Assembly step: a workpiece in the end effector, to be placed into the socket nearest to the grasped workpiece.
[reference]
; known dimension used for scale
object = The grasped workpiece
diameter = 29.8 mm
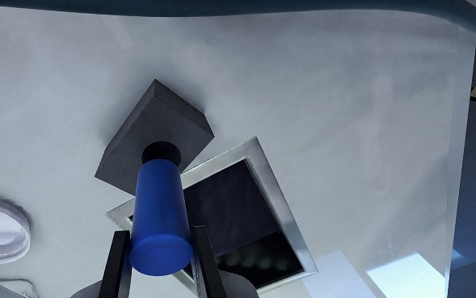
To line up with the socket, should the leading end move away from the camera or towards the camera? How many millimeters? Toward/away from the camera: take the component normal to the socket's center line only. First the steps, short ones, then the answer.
Leading end at [159, 176], socket at [161, 158]
Gap along the axis ≈ 19.2 mm
Pushed straight in, it lands at [159, 161]
Its miss has a component of 2.6 px away from the camera
Scale that way ≈ 1.08 px/mm
Offset = 2.6 / 1.08 = 2.4 mm
=> Towards, 2.4 mm

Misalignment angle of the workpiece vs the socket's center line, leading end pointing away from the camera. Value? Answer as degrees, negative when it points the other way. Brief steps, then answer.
Leading end at [159, 176]
50 mm back along its center line: [161, 236]
If it were straight, that would be at [159, 239]
The difference has a component of 2.2 px towards the camera
At about 1.33 px/mm, that's 2.2 / 1.33 = 1.7 mm
Its tail end leans asin(1.7 / 50) = 2° that way, so its leading end points away from the camera
=> 2

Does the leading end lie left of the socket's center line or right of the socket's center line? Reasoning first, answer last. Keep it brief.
Leading end at [159, 176], socket at [161, 158]
Gap along the axis ≈ 19.2 mm
Pushed straight in, it lands at [159, 161]
Its miss has a component of 2.5 px left
Scale that way ≈ 1.3 px/mm
Offset = 2.5 / 1.3 = 1.9 mm
=> Left
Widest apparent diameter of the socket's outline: 40 px
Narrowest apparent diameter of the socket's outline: 33 px
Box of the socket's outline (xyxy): [141, 141, 181, 174]
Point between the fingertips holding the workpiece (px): [161, 242]
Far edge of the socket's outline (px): [161, 174]
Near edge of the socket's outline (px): [161, 141]
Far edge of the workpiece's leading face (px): [159, 193]
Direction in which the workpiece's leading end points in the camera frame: [-0.10, -0.46, 0.88]
